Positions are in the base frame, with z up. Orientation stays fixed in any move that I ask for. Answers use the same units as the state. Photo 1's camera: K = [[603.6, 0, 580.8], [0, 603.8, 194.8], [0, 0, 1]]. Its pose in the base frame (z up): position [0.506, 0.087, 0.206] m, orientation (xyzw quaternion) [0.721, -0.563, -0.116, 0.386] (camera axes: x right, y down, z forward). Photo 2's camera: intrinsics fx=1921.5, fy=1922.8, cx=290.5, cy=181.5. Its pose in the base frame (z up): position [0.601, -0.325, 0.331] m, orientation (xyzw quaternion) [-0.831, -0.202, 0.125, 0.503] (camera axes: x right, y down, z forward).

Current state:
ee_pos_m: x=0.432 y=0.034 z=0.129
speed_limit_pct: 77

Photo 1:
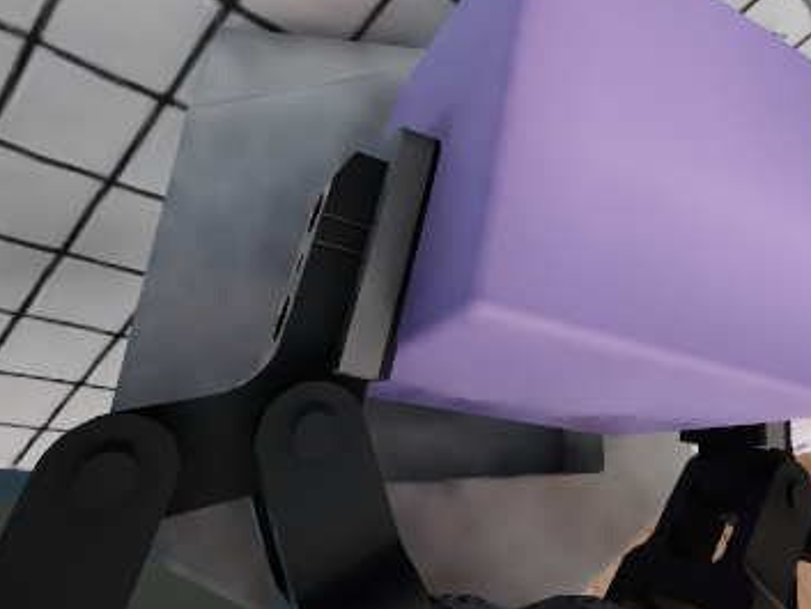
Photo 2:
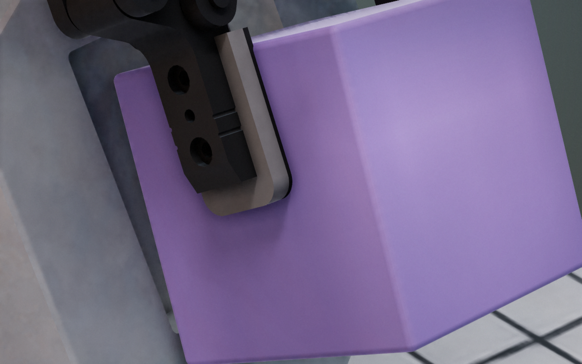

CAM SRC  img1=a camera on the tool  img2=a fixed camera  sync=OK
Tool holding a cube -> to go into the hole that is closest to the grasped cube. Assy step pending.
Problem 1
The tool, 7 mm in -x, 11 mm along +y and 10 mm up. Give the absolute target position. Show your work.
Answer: Now at x=0.432 y=0.034 z=0.129
Move by x=-0.007 y=0.011 z=0.010
x: 0.432 - 0.007 = 0.425
y: 0.034 + 0.011 = 0.045
z: 0.129 + 0.010 = 0.139
So: x=0.425 y=0.045 z=0.139
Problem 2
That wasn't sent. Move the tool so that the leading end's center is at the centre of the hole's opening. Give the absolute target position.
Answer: x=0.421 y=0.039 z=0.136
